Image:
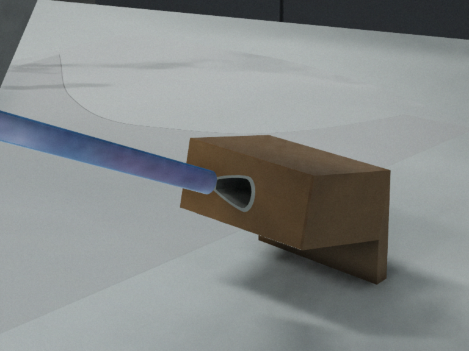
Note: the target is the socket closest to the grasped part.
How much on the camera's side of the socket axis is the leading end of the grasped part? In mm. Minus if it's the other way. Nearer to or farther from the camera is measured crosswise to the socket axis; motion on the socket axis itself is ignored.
1.5
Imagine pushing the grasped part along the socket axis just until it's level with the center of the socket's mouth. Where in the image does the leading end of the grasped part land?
(236, 176)
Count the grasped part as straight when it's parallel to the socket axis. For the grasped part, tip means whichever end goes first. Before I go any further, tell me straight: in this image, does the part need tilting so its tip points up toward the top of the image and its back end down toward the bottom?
Yes
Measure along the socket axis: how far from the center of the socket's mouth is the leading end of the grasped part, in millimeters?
17.5 mm
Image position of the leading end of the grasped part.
(199, 179)
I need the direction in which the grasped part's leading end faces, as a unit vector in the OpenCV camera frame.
[0.52, 0.15, 0.84]
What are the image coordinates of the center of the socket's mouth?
(233, 190)
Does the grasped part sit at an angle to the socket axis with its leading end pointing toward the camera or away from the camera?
Away
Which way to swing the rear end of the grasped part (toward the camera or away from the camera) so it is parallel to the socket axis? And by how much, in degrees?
10° away
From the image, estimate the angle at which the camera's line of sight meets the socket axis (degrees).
41
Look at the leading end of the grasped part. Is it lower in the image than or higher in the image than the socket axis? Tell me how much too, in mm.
4.2 mm higher
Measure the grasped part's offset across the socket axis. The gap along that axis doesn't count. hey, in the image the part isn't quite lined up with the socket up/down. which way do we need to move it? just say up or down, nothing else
down
